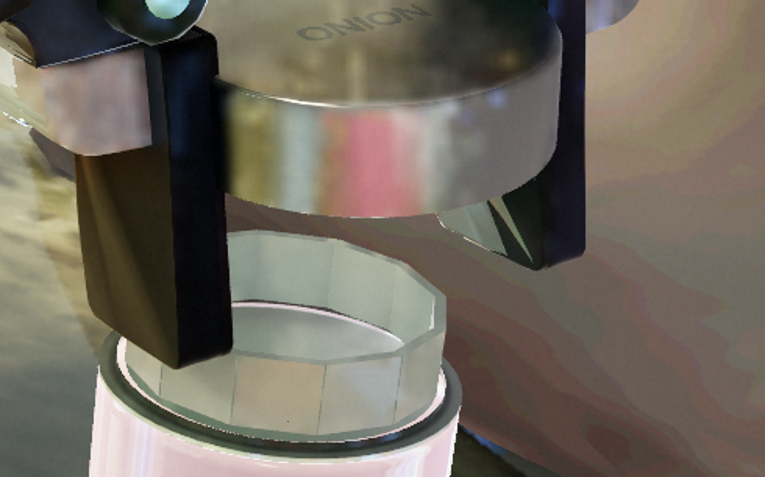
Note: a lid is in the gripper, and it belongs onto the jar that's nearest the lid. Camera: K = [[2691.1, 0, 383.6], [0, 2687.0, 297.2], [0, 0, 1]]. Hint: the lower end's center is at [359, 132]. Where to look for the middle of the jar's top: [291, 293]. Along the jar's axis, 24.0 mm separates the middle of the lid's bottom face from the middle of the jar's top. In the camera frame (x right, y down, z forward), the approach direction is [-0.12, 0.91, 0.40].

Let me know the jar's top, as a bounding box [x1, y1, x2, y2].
[131, 230, 447, 363]
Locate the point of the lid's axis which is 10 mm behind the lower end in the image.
[361, 48]
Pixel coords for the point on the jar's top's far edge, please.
[300, 232]
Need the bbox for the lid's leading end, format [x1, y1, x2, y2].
[162, 56, 555, 219]
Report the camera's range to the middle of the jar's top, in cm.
31.4 cm
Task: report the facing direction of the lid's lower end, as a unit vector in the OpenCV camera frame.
[-0.03, 0.88, 0.47]
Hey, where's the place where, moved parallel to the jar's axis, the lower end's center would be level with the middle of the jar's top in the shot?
[334, 328]
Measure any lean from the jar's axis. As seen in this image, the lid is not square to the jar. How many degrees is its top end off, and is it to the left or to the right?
5 degrees, to the left
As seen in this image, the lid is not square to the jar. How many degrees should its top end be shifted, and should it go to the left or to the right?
5 degrees, to the right
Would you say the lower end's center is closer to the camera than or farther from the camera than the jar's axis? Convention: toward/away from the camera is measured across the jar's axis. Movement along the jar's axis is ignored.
Closer
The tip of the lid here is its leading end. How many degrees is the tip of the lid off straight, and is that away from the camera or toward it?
4°, away from the camera
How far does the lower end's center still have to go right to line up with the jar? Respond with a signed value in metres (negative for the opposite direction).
-0.005
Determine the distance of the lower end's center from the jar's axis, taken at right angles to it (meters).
0.010 m
